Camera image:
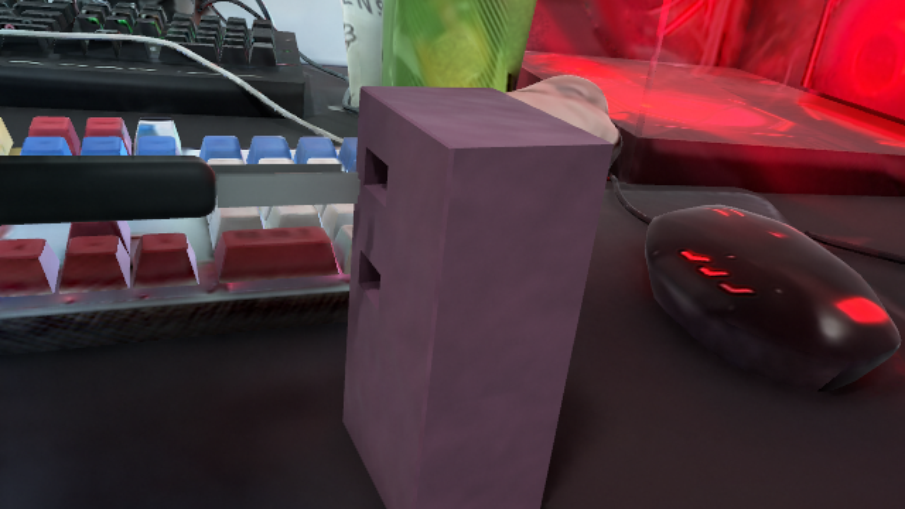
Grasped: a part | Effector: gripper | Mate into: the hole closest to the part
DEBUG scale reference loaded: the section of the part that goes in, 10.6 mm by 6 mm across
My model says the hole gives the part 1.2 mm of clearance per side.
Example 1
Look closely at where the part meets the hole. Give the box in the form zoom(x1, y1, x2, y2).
zoom(150, 60, 410, 320)
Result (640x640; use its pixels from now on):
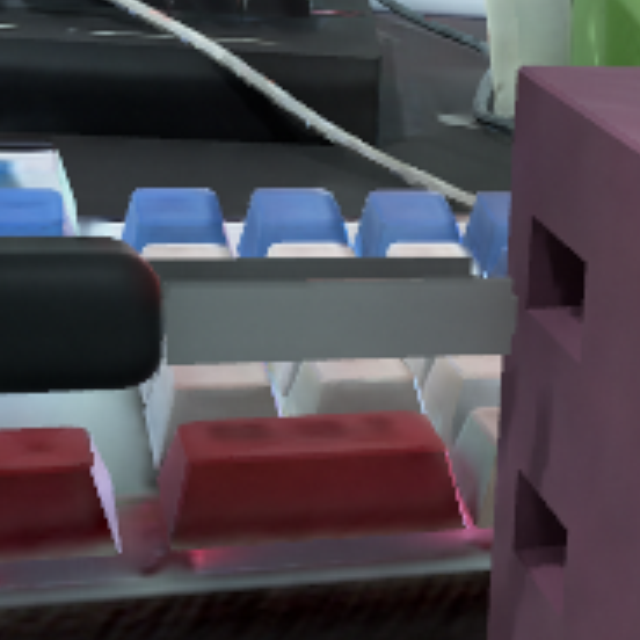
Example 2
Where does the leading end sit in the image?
[495, 303]
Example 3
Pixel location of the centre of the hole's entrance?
[555, 287]
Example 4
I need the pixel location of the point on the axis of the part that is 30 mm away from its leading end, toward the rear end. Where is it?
[104, 310]
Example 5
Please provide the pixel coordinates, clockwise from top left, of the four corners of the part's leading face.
[476, 256], [519, 278], [516, 354], [474, 327]
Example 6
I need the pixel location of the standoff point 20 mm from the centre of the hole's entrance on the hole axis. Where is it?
[305, 297]
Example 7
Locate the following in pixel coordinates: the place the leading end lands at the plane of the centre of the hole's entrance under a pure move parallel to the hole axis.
[546, 301]
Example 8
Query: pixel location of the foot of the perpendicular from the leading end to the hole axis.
[503, 289]
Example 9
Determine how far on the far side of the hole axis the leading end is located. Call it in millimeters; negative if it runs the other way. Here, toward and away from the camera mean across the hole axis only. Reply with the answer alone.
+2.2
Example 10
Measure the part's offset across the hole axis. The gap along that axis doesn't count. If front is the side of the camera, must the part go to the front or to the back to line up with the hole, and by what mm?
To the front, 2.2 mm.
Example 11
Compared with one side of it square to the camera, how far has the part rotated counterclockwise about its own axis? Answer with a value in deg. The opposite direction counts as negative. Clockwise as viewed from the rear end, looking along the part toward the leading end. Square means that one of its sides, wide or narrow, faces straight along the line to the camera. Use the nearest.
-11
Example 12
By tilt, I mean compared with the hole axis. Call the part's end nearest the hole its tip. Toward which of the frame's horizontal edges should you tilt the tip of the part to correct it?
Toward the top edge
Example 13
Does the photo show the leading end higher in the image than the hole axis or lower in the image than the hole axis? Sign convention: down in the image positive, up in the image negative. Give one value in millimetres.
+1.1
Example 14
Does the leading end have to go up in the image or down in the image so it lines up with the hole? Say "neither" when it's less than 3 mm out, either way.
neither
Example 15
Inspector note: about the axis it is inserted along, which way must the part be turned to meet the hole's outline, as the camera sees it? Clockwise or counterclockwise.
clockwise
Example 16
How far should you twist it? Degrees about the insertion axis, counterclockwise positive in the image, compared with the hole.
-8
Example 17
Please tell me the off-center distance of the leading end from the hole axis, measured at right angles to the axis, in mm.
2.5 mm
